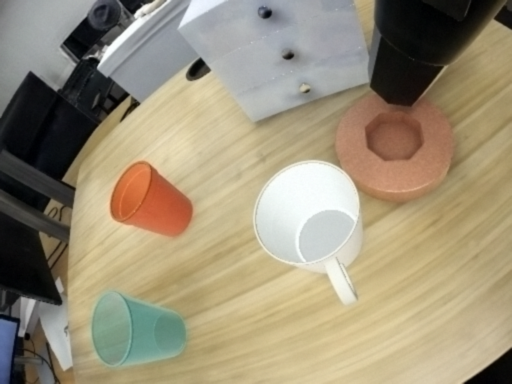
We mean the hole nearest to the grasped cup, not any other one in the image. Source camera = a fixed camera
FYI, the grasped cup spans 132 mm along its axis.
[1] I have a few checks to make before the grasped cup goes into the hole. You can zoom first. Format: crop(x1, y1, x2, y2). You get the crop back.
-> crop(230, 0, 490, 260)
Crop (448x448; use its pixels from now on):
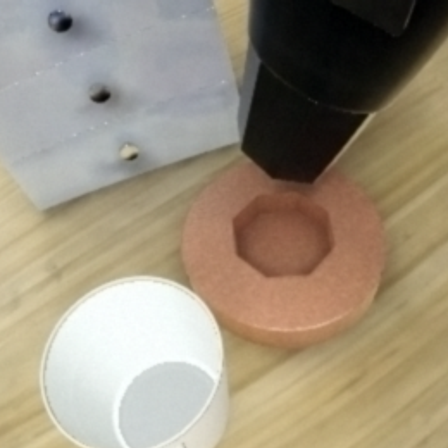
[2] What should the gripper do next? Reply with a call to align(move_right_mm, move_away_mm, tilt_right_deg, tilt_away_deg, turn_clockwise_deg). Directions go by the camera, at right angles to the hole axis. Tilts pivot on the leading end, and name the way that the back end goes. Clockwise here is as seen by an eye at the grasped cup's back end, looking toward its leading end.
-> align(-6.0, -24.2, -20, 11, 0)
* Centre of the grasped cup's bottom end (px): (285, 140)
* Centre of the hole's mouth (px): (282, 231)
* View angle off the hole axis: 37°
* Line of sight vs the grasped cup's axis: 42°
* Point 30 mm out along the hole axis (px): (279, 195)
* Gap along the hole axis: 44 mm
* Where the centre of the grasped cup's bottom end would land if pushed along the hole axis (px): (290, 198)
